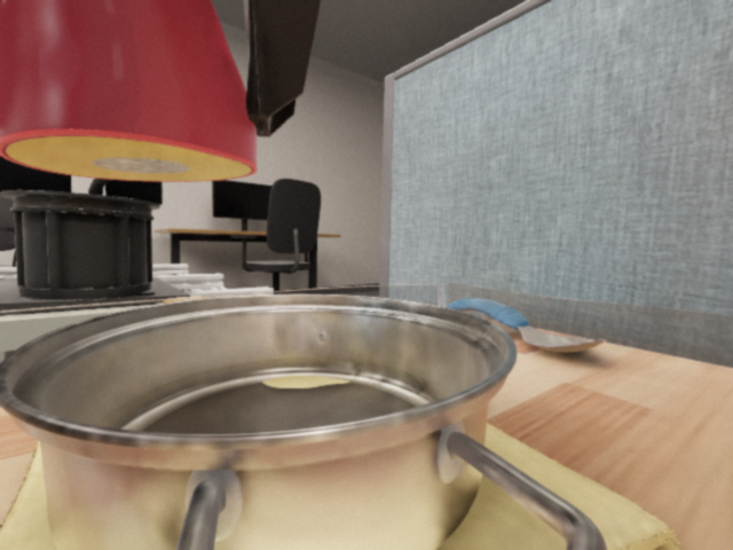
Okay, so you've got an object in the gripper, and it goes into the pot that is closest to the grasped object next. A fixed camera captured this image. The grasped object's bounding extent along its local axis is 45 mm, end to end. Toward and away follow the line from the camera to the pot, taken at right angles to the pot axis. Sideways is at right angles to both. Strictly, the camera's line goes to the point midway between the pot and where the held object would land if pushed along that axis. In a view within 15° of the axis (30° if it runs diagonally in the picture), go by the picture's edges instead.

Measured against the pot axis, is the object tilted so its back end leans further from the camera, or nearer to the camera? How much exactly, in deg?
0 deg
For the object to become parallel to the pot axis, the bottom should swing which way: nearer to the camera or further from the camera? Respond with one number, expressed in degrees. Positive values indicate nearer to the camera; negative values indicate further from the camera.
0
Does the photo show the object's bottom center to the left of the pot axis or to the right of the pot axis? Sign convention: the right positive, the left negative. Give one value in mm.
-29.8
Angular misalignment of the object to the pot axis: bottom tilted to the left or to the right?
Right
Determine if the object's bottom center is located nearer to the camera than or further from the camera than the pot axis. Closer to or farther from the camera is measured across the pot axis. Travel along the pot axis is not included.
Nearer
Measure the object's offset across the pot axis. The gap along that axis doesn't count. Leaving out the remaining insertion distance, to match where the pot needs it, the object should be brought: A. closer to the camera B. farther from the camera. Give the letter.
B
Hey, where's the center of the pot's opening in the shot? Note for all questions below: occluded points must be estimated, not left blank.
(294, 325)
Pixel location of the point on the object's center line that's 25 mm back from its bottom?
(128, 24)
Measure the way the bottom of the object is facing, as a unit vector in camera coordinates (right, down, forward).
[0.03, 0.99, 0.11]
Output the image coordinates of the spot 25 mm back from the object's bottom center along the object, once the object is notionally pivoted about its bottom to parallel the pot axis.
(137, 26)
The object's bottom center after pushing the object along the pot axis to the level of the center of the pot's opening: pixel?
(148, 339)
